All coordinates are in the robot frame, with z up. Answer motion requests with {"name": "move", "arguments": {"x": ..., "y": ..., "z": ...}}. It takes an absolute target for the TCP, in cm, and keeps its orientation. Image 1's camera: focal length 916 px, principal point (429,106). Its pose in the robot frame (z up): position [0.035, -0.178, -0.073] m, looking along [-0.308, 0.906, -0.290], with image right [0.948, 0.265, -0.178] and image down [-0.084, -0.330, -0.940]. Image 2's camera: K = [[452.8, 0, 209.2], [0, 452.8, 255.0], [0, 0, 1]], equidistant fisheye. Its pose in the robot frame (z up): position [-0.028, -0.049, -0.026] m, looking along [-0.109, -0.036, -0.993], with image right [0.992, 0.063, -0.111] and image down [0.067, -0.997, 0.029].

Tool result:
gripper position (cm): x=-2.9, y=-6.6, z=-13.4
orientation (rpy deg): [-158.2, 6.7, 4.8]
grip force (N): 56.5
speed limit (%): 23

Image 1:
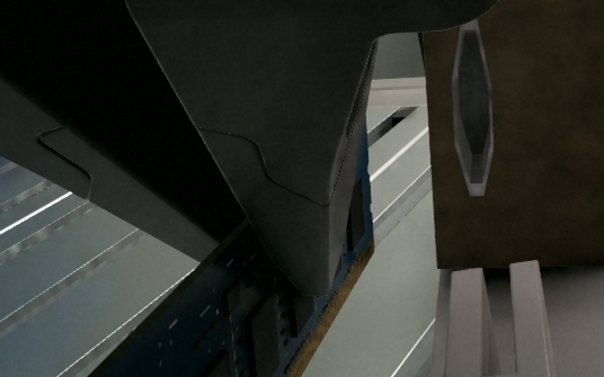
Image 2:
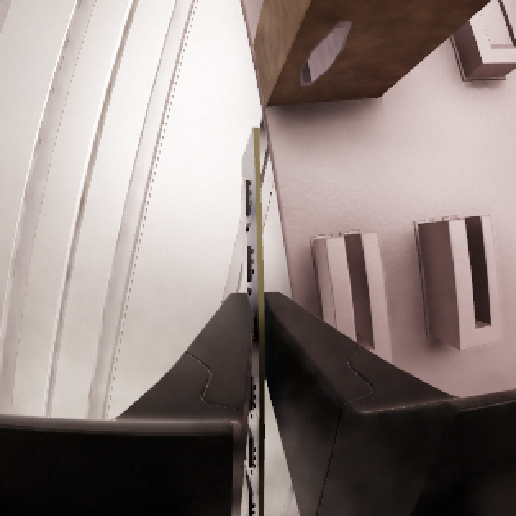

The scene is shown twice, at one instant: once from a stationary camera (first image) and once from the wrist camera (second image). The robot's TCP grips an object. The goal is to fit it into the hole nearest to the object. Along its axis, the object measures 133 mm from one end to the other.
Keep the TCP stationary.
{"name": "move", "arguments": {"x": -2.9, "y": -6.6, "z": -13.4}}
